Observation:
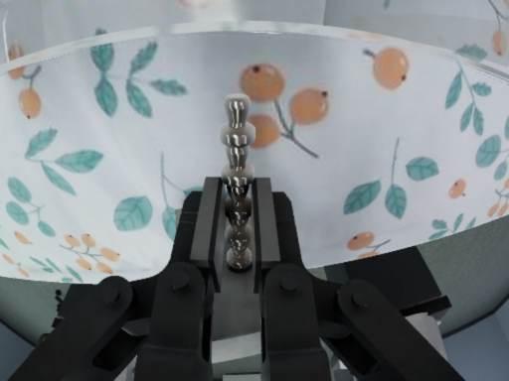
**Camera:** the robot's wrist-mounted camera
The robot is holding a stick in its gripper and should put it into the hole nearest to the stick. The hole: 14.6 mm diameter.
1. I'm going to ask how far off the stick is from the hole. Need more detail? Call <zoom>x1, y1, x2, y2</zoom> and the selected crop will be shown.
<zoom>190, 190, 300, 300</zoom>
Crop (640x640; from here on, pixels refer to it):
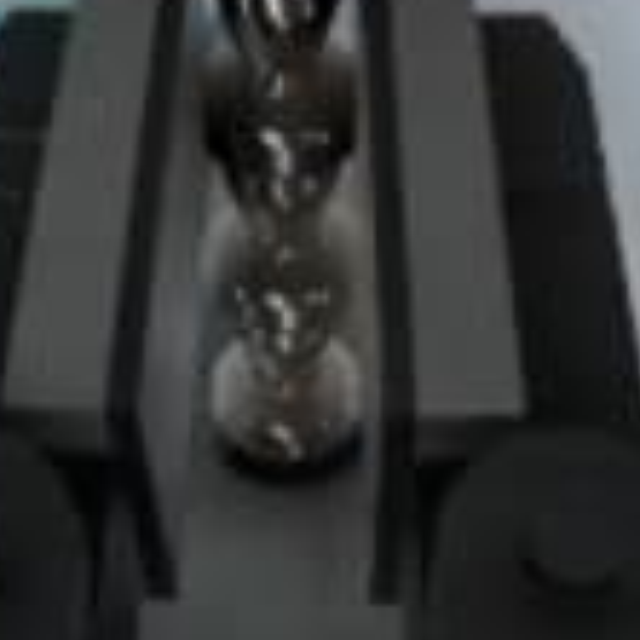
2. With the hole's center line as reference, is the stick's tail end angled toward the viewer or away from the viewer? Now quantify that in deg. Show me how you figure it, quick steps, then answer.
Leading end at [287, 412]
30 mm back along its center line: [281, 149]
If it were straight, that would be at [281, 145]
The difference has a component of 4.0 px toward the viewer
At about 9.31 px/mm, that's 4.0 / 9.31 = 0.4 mm
Its tail end leans asin(0.4 / 30) = 1° that way, so its leading end points away from the viewer
Answer: 1° toward
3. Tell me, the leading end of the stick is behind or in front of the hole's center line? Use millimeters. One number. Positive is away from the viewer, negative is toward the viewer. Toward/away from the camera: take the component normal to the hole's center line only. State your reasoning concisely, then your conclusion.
Leading end at [287, 412], hole at [289, 420]
Gap along the axis ≈ 3.1 mm
Pushed straight in, it lands at [288, 434]
Its miss has a component of 13.9 px toward the viewer
Scale that way ≈ 9.01 px/mm
Offset = 13.9 / 9.01 = 1.5 mm
Answer: -1.5
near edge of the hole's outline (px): [291, 488]
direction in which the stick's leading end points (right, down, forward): [-0.03, 0.81, 0.59]
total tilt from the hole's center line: 1°
